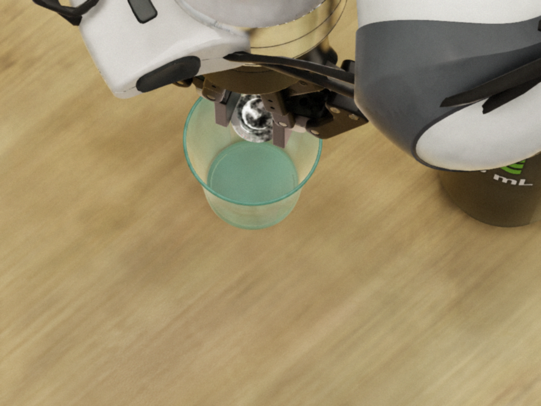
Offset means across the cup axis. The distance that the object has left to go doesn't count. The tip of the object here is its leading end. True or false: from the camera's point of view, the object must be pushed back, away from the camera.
False
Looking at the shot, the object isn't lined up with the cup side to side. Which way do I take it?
Left
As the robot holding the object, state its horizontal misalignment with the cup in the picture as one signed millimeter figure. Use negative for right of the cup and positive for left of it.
-3 mm
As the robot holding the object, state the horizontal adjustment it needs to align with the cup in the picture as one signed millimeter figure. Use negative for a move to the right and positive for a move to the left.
+3 mm
